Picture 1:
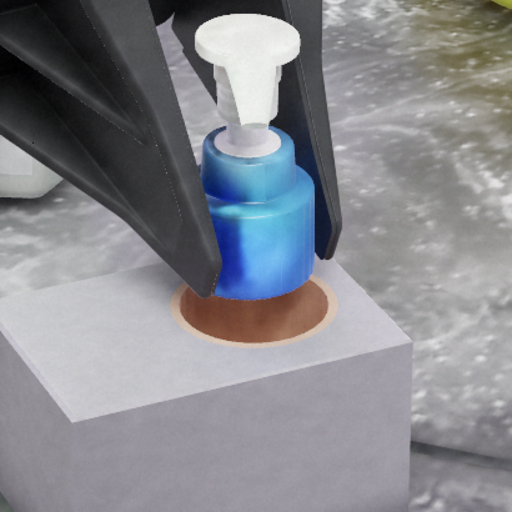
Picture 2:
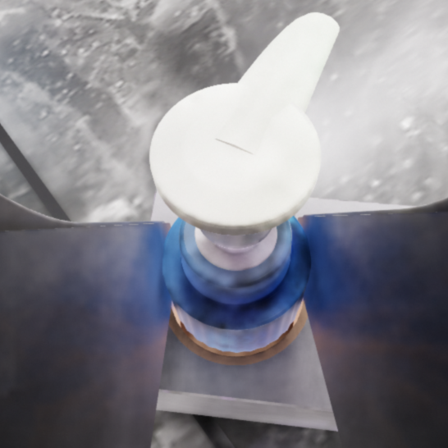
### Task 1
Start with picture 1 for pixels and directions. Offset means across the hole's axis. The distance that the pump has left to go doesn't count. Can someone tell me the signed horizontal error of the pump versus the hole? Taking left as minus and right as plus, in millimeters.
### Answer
-2 mm
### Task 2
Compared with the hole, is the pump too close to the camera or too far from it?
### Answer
Too far
